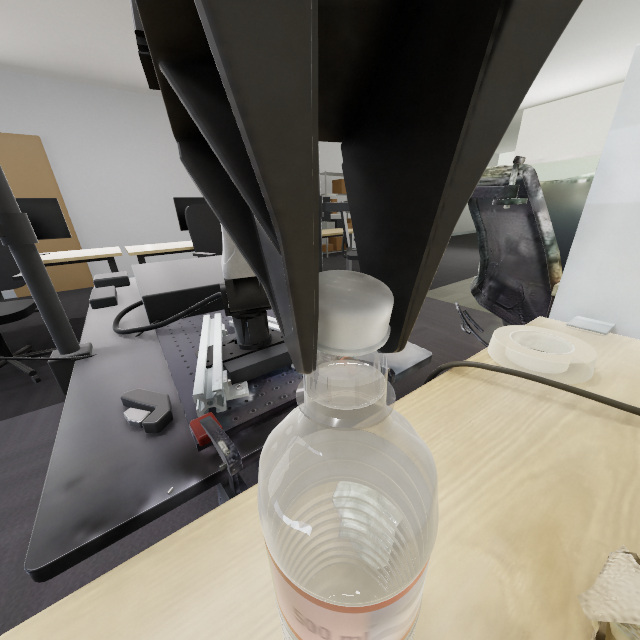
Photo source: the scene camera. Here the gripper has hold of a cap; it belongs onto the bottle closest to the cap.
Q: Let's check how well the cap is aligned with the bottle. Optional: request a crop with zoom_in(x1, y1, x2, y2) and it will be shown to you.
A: zoom_in(260, 220, 420, 380)
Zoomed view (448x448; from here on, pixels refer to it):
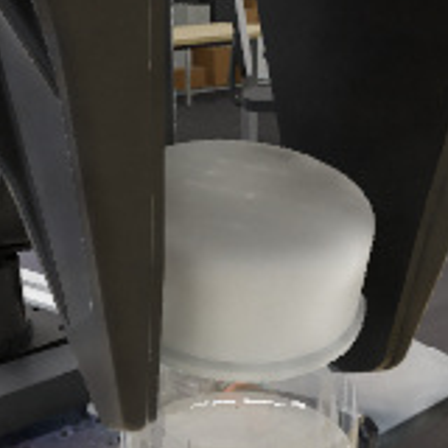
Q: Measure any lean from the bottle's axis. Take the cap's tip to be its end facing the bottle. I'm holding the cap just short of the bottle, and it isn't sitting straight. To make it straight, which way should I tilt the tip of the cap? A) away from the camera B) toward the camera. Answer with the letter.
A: B
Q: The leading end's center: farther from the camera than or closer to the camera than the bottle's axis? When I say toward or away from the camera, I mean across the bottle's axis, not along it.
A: Farther
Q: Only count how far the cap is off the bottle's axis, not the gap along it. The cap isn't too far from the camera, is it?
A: Yes, it is.
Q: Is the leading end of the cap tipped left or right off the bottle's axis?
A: Left
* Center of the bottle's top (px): (237, 391)
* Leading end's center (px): (229, 291)
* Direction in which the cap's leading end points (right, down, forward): [-0.06, 0.81, 0.58]
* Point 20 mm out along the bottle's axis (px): (237, 210)
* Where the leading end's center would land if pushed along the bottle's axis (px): (229, 363)
